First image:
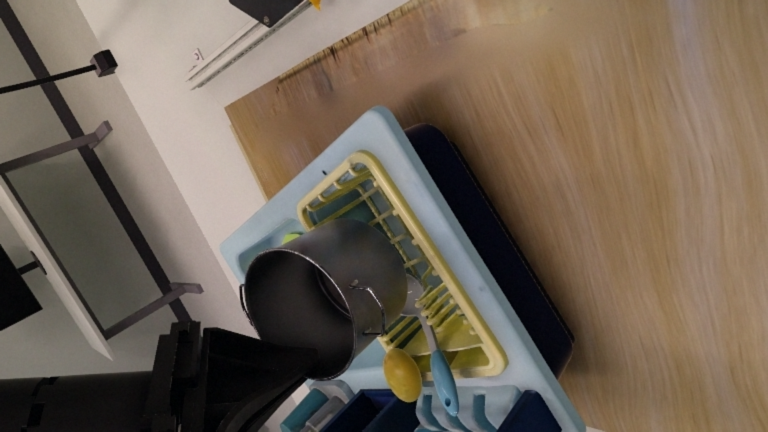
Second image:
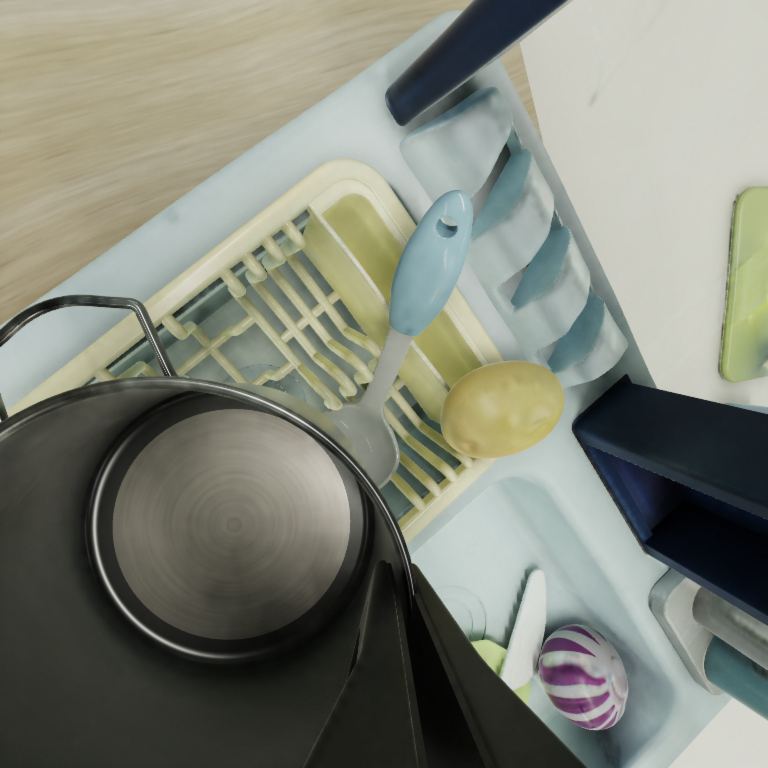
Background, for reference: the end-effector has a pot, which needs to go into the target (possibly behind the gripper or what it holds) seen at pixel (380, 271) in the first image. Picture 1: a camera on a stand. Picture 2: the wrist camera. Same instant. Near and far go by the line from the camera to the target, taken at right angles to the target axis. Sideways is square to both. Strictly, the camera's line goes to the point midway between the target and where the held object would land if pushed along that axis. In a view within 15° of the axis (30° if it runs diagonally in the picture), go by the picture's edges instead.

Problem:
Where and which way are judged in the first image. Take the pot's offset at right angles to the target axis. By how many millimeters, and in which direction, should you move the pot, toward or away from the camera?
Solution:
2.5 mm toward the camera
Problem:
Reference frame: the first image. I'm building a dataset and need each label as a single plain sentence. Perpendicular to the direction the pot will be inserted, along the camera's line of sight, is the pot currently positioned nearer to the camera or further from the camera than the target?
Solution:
It is positioned further from the camera.
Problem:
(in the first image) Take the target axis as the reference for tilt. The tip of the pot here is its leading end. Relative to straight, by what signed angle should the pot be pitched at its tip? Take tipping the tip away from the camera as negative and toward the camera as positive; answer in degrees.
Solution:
+16°
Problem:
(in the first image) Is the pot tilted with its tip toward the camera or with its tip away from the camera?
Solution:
It's tilted 16° with its tip away from the camera.
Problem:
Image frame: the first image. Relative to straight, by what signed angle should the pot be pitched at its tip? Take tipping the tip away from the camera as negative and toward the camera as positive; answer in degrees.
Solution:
+16°
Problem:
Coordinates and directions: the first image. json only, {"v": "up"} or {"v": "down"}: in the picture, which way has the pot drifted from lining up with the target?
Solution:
{"v": "up"}
